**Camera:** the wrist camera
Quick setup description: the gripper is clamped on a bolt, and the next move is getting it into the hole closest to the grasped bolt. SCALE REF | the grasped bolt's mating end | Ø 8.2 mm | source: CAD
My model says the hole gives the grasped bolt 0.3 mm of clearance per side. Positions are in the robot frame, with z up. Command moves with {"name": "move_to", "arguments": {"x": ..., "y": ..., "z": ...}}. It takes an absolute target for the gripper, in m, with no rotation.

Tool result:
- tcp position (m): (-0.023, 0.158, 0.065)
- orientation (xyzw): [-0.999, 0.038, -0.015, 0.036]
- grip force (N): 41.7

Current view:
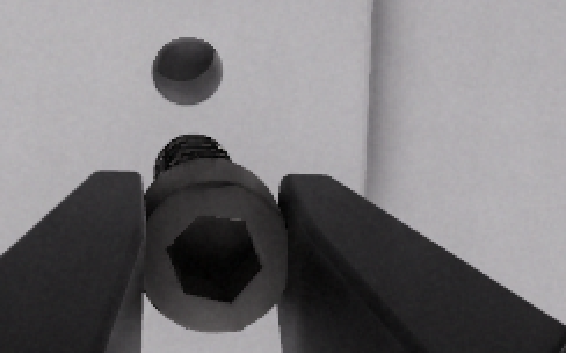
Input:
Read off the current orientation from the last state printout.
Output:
[-0.999, 0.038, -0.015, 0.036]
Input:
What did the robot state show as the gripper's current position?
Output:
(-0.023, 0.158, 0.065)
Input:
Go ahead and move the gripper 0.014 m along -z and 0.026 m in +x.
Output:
{"name": "move_to", "arguments": {"x": 0.003, "y": 0.158, "z": 0.051}}
